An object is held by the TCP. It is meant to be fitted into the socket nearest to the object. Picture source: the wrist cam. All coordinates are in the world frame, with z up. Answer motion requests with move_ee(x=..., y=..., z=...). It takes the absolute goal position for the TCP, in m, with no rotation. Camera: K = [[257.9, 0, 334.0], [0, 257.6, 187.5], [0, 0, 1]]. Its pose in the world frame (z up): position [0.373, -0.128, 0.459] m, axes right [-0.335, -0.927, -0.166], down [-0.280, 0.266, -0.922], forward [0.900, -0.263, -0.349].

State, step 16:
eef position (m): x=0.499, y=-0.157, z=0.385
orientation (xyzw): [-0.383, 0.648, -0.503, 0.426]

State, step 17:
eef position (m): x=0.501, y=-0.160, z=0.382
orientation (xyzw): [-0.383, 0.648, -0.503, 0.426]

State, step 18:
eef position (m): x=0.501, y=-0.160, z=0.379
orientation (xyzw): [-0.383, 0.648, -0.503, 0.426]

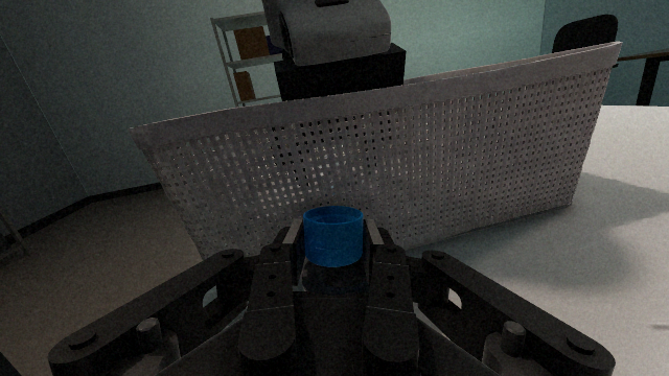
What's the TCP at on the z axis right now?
0.379 m
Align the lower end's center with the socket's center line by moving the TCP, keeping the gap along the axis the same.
move_ee(x=0.503, y=-0.167, z=0.379)
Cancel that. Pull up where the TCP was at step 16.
x=0.499, y=-0.157, z=0.385
